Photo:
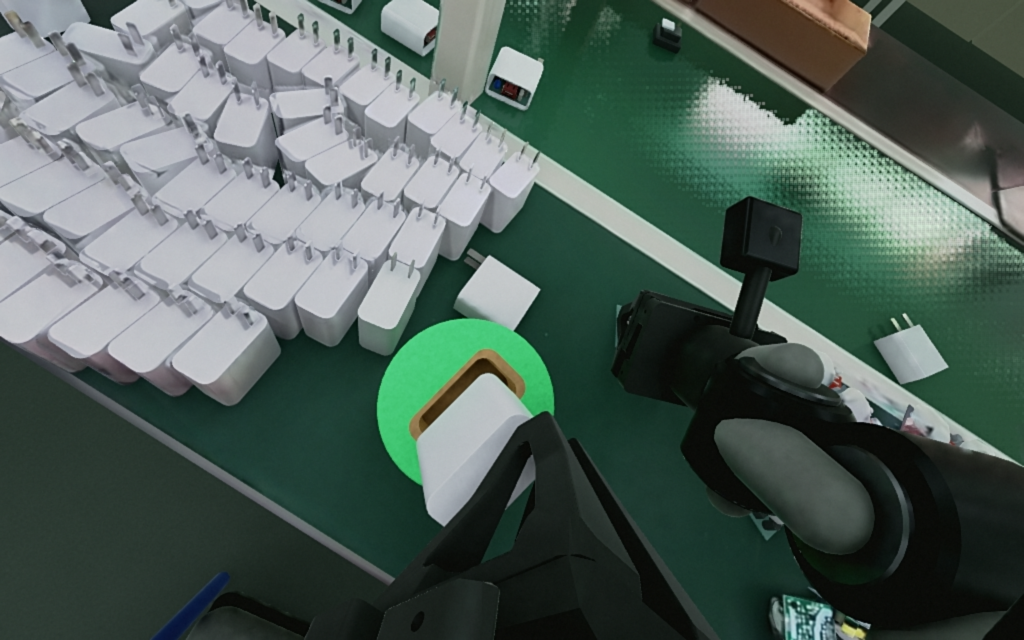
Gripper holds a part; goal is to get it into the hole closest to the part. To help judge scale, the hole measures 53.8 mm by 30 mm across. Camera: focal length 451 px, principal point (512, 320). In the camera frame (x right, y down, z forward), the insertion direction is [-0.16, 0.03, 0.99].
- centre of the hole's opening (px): (468, 406)
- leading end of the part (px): (468, 423)
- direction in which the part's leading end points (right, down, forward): [-0.27, -0.18, 0.94]
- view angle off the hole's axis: 10°
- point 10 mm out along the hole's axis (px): (469, 410)
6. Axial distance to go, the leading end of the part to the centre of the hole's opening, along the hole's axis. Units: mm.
Unclear when looking along the axis: probably 13 to 40 mm. A side view would settle it.
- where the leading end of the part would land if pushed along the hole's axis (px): (465, 412)
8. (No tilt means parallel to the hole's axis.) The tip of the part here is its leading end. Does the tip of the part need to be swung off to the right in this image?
Yes.
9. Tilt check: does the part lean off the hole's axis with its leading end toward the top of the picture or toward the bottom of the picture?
up
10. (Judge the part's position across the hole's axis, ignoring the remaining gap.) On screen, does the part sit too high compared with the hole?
No
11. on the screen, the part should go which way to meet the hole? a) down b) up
b
